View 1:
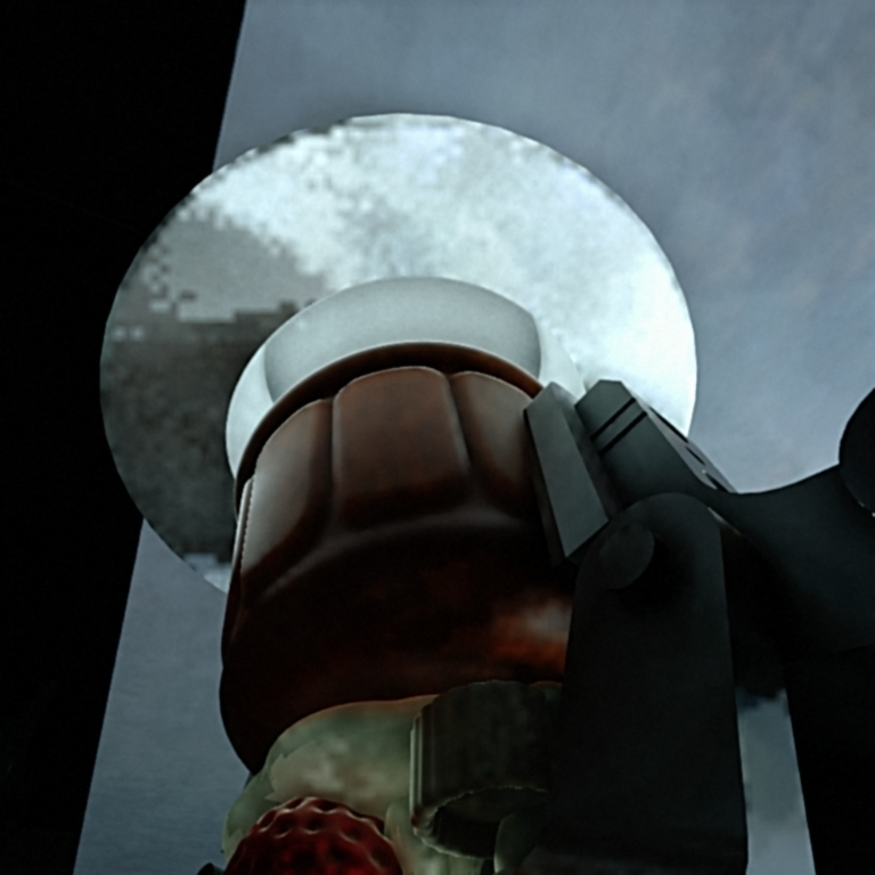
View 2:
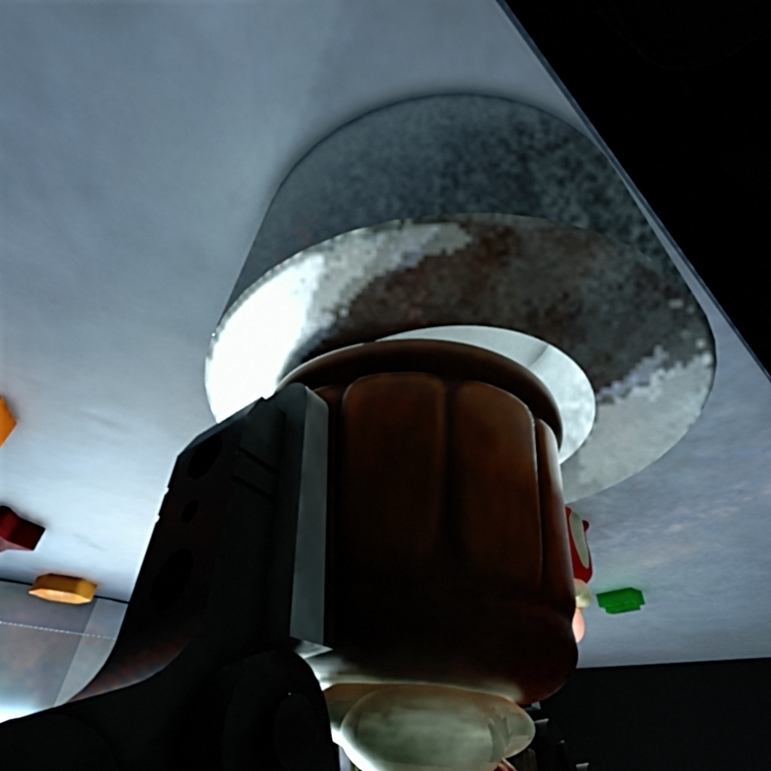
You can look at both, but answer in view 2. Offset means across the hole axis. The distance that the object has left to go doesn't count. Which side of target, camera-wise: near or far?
Near.

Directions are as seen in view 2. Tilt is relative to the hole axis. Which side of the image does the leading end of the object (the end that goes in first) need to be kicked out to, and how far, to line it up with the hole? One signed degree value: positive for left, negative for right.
2°

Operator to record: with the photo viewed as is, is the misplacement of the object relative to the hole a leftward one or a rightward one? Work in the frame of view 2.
Leftward

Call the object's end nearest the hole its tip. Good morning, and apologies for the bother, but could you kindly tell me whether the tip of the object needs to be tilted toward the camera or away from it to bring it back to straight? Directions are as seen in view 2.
Away

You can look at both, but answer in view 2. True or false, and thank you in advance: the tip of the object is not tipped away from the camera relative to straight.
True

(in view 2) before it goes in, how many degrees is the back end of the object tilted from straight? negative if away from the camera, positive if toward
-2°
